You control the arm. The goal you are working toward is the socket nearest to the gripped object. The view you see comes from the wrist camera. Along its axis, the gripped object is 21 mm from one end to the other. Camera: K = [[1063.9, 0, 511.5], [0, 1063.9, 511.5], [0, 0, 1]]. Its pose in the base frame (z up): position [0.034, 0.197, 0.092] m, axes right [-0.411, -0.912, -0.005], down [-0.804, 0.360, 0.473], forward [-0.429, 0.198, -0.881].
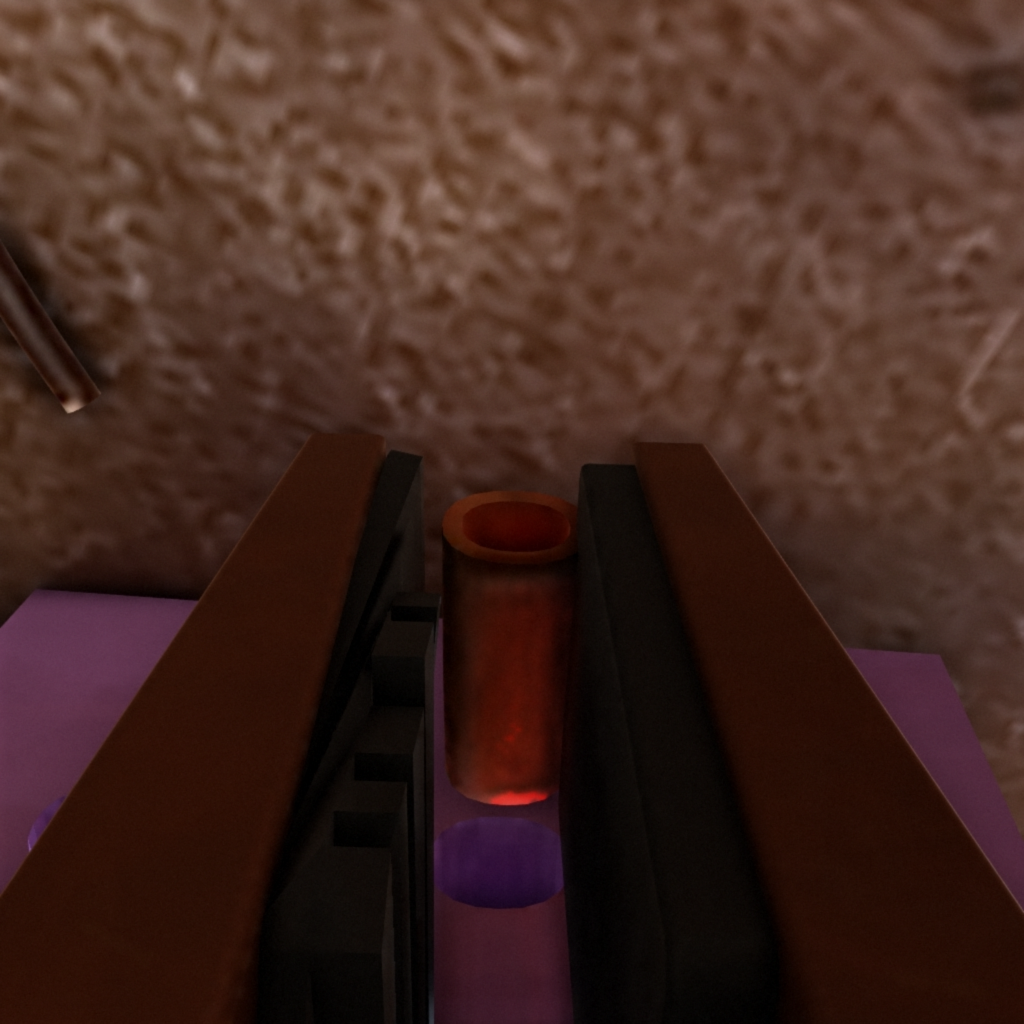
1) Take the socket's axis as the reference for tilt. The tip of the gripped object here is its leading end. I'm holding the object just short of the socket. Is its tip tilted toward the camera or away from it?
Away from the camera.

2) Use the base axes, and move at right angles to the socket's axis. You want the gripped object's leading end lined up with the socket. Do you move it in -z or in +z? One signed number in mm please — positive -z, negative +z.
0.1

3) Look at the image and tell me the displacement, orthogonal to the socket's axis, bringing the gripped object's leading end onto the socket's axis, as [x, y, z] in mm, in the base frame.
[0.1, 0.3, -0.1]

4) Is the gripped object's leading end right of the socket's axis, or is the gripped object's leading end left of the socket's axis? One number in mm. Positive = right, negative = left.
0.3

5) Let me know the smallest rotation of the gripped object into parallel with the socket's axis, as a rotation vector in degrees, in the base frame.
[3, 7, 0]

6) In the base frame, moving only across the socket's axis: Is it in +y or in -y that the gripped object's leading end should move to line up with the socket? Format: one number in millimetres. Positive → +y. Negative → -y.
0.3

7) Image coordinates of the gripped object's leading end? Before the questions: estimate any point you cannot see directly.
(506, 764)

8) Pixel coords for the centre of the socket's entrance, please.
(499, 860)

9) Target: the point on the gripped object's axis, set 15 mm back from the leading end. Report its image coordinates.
(512, 599)

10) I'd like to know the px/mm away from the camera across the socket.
10.3

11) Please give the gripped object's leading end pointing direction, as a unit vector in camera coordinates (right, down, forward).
[-0.03, 0.81, 0.59]

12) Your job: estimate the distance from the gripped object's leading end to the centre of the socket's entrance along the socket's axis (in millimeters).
9.3

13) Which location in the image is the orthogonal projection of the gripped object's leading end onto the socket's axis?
(502, 763)
